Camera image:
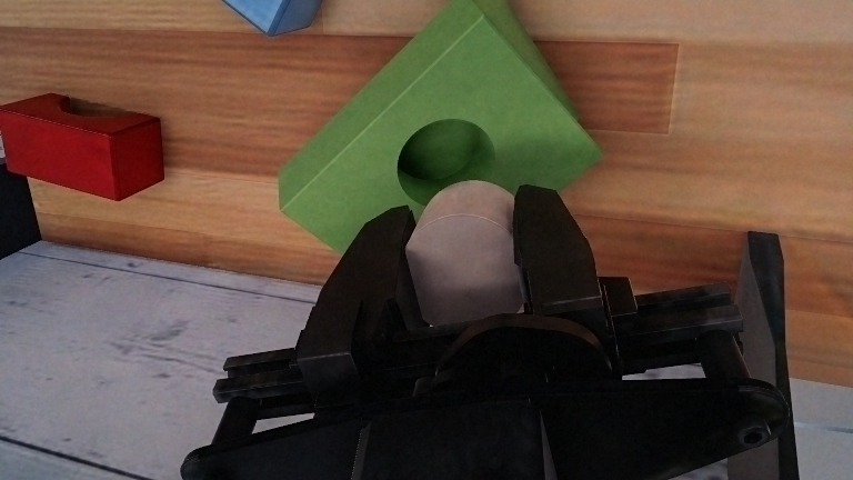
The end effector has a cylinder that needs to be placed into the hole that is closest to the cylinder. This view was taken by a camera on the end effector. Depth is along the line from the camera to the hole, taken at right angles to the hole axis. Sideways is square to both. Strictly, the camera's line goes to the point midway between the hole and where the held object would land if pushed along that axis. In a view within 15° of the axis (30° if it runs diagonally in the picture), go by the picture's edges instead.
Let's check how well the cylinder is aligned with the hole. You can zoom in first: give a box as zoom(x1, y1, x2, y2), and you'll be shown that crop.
zoom(270, 80, 620, 430)
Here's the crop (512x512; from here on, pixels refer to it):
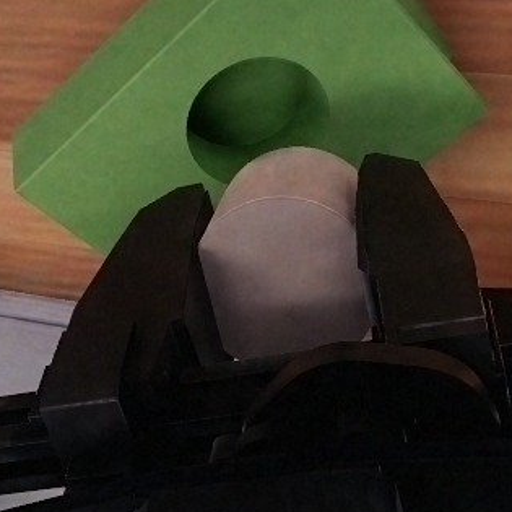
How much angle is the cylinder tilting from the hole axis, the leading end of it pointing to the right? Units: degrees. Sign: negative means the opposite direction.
11.7
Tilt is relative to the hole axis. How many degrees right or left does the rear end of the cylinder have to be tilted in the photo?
11.7° right.
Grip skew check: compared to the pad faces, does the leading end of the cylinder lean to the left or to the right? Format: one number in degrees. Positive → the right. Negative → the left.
0.1
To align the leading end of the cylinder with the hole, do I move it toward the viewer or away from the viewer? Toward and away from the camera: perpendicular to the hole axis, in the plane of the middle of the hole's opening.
Toward
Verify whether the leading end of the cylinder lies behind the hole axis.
Yes
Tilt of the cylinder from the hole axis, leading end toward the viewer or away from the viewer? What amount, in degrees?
22.2° away
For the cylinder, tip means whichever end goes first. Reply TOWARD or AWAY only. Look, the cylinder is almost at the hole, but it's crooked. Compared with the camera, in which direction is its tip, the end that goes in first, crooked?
AWAY
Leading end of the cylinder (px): (299, 224)
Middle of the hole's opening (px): (258, 124)
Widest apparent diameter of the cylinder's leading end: 163 px
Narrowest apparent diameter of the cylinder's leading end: 152 px
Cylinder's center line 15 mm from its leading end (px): (292, 254)
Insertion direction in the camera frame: [-0.20, -0.56, 0.80]
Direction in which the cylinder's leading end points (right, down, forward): [0.14, -0.33, 0.93]
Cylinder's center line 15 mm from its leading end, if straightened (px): (322, 275)
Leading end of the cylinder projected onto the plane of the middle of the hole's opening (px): (259, 136)
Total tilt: 24.9°
